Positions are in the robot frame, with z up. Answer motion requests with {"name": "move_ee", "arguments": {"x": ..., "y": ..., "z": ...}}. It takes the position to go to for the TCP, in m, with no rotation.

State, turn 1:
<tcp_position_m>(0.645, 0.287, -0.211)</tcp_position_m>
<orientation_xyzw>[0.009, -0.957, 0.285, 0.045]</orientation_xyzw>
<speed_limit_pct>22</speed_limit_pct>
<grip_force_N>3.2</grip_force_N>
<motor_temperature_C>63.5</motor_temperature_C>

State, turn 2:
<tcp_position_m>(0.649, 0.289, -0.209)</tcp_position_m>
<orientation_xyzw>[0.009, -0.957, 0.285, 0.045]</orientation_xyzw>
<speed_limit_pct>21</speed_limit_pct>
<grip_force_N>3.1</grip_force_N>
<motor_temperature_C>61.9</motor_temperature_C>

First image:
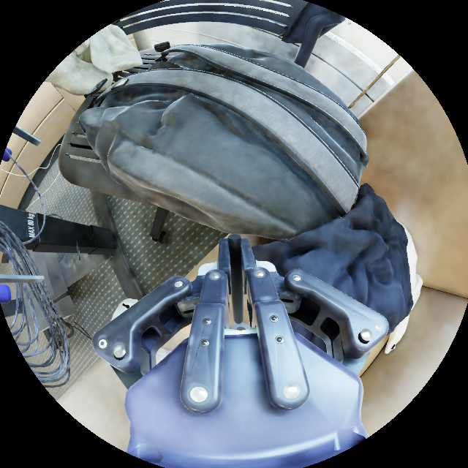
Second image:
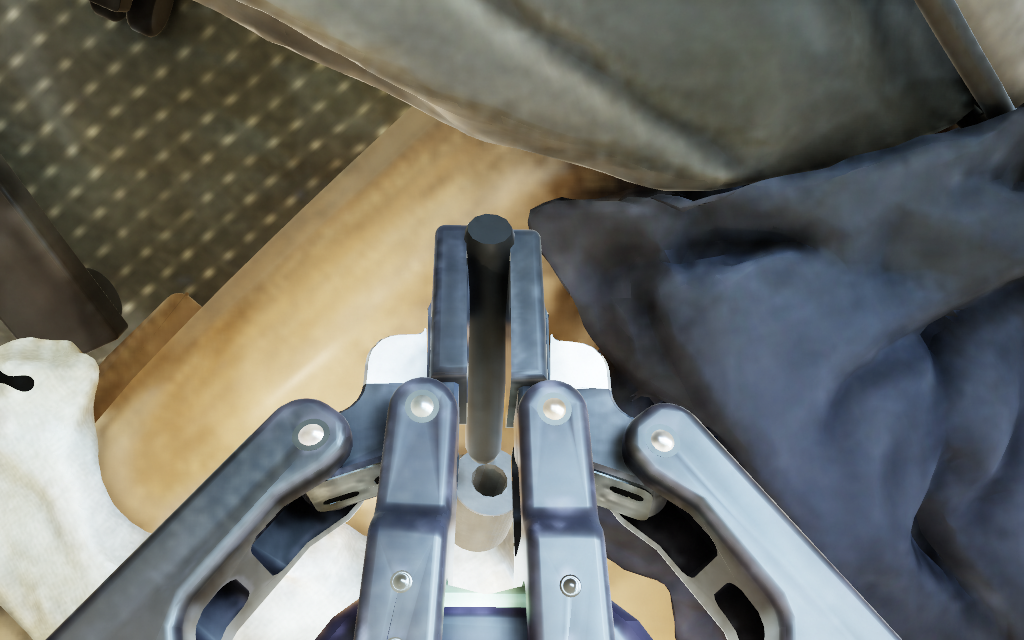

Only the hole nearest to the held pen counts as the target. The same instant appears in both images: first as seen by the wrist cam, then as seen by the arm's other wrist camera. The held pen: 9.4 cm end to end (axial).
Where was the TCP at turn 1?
(0.645, 0.287, -0.211)

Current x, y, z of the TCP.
(0.649, 0.289, -0.209)
